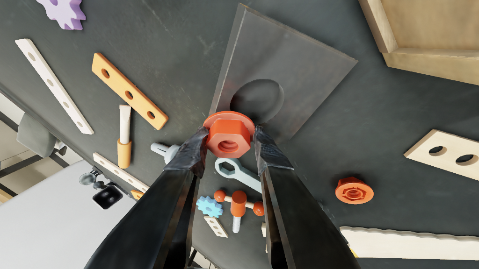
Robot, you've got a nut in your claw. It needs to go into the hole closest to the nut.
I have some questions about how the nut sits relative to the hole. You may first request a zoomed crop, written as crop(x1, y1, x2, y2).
crop(130, 50, 320, 240)
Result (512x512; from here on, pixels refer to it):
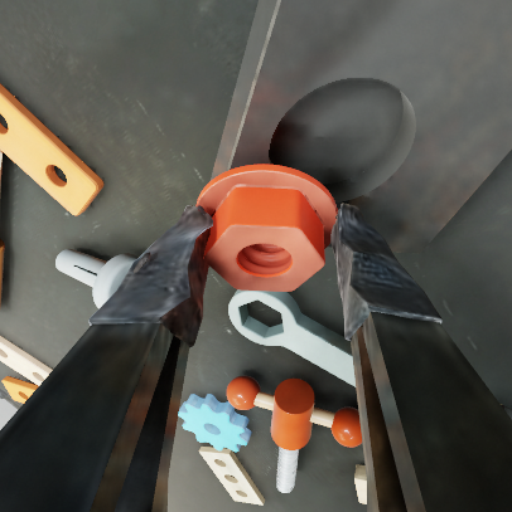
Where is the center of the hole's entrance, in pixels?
[343, 149]
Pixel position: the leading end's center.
[267, 217]
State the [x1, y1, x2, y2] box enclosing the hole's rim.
[268, 77, 415, 203]
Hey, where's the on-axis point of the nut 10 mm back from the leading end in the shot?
[265, 249]
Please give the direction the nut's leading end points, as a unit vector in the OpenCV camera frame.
[0.00, -0.75, 0.66]
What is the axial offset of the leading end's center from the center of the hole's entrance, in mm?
10
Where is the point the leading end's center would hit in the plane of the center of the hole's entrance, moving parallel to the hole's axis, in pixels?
[261, 190]
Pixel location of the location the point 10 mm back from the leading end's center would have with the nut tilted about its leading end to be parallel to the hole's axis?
[274, 248]
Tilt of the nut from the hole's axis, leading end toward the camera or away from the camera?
Away
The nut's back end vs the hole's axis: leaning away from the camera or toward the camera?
Toward
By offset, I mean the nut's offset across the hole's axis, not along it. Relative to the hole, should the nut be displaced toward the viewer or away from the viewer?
Toward the viewer
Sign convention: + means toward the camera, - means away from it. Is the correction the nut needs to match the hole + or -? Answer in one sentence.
The correction is +.
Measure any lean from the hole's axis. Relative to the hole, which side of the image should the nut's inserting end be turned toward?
Left
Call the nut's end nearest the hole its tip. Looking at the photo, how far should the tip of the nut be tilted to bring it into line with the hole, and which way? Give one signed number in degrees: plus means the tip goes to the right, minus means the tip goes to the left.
-12°
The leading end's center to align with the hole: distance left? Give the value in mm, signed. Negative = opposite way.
-23
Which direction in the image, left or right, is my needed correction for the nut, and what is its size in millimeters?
Right, 23 mm
